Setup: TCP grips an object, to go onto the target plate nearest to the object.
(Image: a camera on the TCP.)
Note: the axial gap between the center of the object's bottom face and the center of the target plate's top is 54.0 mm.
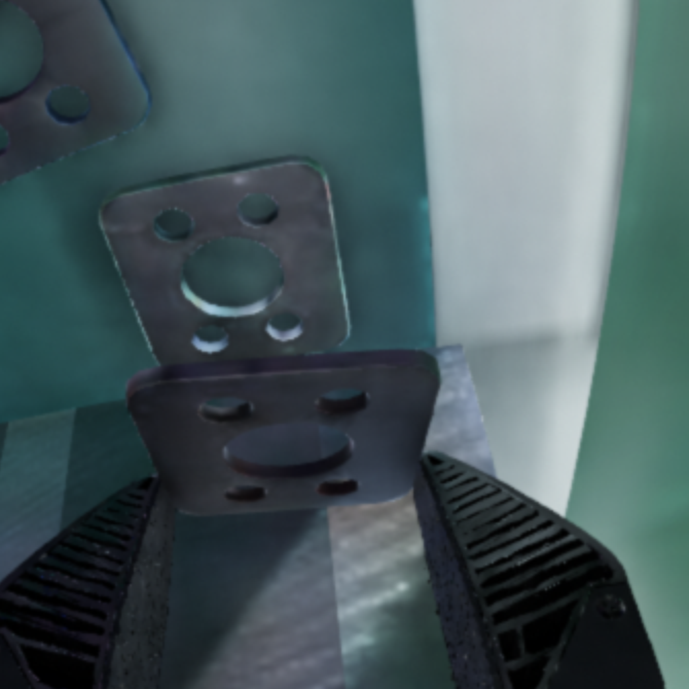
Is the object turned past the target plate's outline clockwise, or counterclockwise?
clockwise
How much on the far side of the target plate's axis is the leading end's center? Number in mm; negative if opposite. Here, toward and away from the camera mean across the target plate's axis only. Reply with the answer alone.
-5.7
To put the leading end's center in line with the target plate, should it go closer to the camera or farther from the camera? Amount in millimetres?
Farther, 5.7 mm
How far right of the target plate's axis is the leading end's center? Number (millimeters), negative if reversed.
10.1
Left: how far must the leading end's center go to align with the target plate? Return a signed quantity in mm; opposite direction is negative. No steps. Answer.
10.1
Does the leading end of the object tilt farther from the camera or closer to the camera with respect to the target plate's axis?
Closer
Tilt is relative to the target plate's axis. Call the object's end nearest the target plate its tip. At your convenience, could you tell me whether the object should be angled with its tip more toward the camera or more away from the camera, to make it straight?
Away
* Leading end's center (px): [287, 439]
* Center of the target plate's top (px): [232, 278]
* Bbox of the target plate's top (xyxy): [88, 155, 354, 379]
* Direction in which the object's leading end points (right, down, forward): [-0.07, -0.91, 0.40]
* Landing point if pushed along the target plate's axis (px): [275, 258]
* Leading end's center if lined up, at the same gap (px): [235, 460]
